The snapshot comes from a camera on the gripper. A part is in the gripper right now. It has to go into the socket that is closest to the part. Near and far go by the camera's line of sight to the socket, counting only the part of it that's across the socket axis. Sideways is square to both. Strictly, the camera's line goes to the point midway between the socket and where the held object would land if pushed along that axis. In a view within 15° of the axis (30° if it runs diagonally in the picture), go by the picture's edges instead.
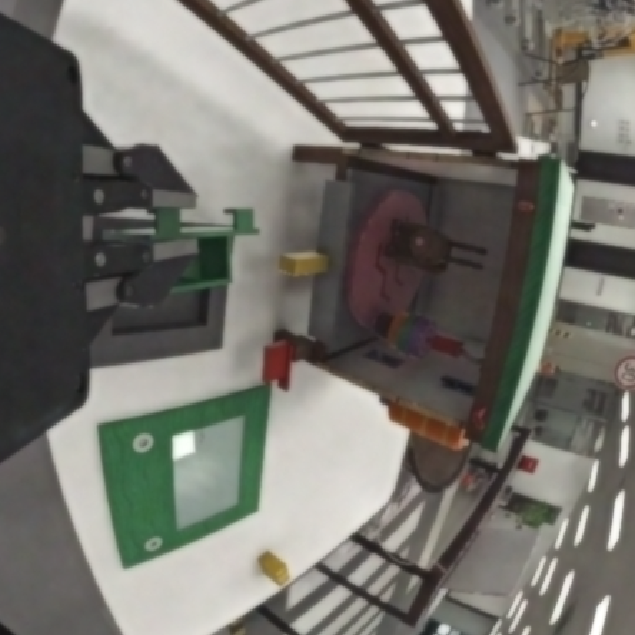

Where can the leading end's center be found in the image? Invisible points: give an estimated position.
[155, 257]
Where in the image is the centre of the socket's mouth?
[163, 303]
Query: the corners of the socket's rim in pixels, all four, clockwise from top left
[113, 275], [212, 273], [207, 325], [111, 335]
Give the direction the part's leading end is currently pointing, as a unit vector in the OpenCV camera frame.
[-0.83, 0.00, 0.55]
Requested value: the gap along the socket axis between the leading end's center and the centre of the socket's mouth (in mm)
11.7
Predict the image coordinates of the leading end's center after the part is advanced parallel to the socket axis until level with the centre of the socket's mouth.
[146, 252]
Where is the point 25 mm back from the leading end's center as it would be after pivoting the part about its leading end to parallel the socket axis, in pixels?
[175, 267]
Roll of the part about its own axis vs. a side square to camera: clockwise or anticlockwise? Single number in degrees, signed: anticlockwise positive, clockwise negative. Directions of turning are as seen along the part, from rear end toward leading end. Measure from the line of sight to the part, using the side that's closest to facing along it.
11
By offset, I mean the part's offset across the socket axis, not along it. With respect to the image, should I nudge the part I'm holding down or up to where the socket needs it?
down
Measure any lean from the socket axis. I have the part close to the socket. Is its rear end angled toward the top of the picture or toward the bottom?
Top
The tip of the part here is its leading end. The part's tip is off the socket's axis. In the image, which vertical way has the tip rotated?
Down
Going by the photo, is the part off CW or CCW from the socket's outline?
It's off 5° CCW.
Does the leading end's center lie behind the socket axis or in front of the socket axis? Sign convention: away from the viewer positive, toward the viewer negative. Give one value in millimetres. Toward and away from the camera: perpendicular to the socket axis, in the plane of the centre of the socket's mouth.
-27.9
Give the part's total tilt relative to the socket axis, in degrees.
10
